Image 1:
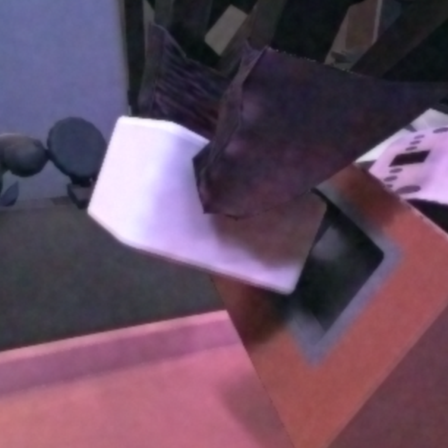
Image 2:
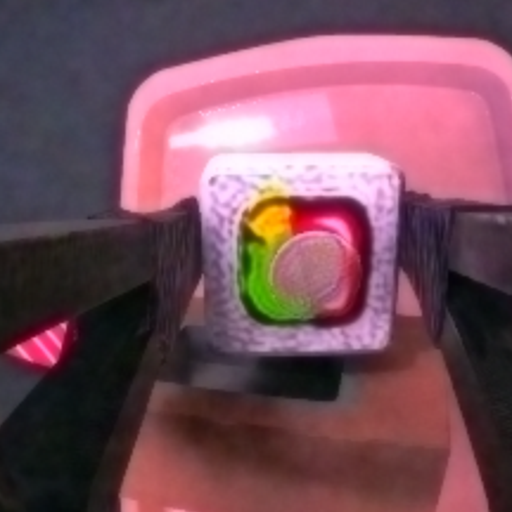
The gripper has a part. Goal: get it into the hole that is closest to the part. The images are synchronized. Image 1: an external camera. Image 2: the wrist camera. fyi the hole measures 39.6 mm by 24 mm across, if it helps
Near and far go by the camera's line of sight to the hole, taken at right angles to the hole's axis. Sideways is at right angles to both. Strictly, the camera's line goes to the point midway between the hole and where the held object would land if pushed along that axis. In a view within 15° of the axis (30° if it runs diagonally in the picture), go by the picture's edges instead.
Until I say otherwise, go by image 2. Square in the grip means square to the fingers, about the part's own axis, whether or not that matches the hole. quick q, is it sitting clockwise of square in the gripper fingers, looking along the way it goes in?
no
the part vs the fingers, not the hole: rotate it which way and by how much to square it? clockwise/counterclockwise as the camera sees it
clockwise, 6°
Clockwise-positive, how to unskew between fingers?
+6°
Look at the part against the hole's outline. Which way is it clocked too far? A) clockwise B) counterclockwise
B
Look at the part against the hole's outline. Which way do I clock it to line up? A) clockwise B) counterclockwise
A
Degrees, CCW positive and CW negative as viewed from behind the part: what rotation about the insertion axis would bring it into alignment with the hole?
-15°
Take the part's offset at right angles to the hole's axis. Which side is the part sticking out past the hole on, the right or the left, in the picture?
right
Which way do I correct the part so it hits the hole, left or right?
left
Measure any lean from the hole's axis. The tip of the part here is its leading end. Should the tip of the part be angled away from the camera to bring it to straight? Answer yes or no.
yes
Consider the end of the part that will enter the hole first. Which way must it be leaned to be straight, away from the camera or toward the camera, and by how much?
Away from the camera, 8°
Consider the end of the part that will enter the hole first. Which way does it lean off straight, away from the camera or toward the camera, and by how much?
Toward the camera, 8°
